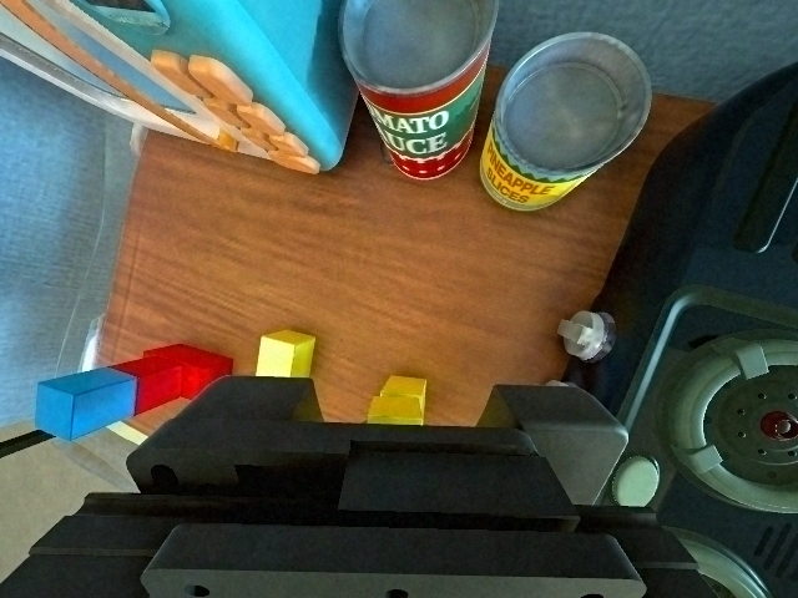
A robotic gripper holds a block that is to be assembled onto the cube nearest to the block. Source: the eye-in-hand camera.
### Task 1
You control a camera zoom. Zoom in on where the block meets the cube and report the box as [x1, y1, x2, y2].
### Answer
[360, 340, 490, 470]
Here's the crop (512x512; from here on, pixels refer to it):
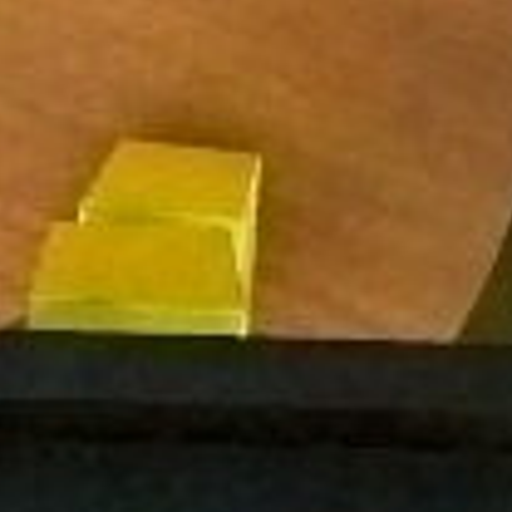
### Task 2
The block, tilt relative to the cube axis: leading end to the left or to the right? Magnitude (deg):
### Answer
left, 9°
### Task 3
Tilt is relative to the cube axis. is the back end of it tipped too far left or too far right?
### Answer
right
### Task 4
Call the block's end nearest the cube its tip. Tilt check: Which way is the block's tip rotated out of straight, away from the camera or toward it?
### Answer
The tip is rotated 8° away from the camera.
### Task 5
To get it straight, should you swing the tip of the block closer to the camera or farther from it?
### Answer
closer
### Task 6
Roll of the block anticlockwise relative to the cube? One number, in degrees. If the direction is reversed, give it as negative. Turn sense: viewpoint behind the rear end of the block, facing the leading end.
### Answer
0
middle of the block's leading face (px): (135, 311)
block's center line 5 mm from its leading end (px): (135, 325)
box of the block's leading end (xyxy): [39, 219, 232, 403]
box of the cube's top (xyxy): [72, 197, 246, 389]
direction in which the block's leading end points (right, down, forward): [-0.01, 0.04, 1.00]
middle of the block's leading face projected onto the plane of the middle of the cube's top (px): (142, 292)
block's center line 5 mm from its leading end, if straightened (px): (129, 327)
